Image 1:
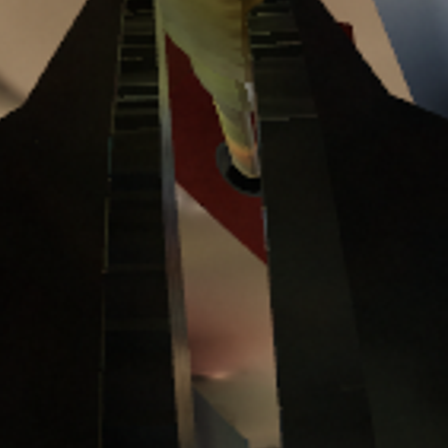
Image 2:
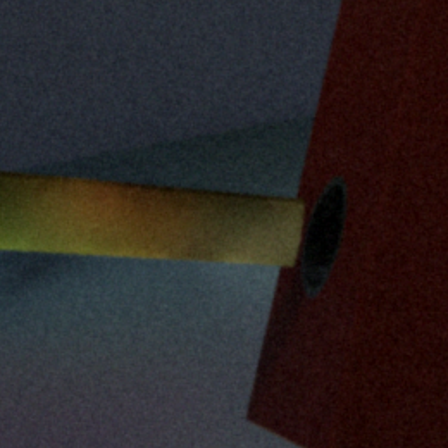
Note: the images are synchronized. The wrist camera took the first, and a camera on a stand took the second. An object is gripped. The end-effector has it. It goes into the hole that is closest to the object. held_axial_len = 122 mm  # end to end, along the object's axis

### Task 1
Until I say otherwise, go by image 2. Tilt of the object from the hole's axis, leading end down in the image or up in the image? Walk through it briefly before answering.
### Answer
Leading end at (301, 232)
20 mm back along its center line: (80, 214)
If it were straight, that would be at (87, 195)
The difference has a component of 20.4 px down in the image
At about 12.0 px/mm, that's 20.4 / 12.0 = 1.7 mm
Its tail end leans asin(1.7 / 20) = 5° that way, so its leading end points up in the image
So: Up
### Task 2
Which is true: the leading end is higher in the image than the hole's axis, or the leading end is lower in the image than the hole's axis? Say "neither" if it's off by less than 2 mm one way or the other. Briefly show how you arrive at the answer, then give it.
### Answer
Leading end at (301, 232), hole at (323, 235)
Gap along the axis ≈ 2.1 mm
Pushed straight in, it lands at (320, 236)
Its miss has a component of 0.7 px down in the image
Scale that way ≈ 10.49 px/mm
Offset = 0.7 / 10.49 = 0.1 mm
So: neither
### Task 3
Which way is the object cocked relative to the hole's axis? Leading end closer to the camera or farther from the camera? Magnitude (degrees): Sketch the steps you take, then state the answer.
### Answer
Leading end at (301, 232)
20 mm back along its center line: (80, 214)
If it were straight, that would be at (87, 195)
The difference has a component of 3.2 px farther from the camera
At about 2.88 px/mm, that's 3.2 / 2.88 = 1.1 mm
Its tail end leans asin(1.1 / 20) = 3° that way, so its leading end points closer to the camera
So: Closer, 3°
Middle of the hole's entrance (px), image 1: (244, 166)
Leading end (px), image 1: (246, 163)
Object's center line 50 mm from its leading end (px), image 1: (229, 80)
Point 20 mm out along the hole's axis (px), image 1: (242, 153)
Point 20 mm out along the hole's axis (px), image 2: (114, 199)
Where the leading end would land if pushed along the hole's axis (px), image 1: (246, 164)
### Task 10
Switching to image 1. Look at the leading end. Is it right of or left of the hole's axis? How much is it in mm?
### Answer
Right, 0.3 mm
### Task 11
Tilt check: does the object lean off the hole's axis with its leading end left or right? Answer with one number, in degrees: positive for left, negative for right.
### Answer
-1
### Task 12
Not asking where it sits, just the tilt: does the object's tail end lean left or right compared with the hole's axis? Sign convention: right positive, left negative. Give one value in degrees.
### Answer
-1
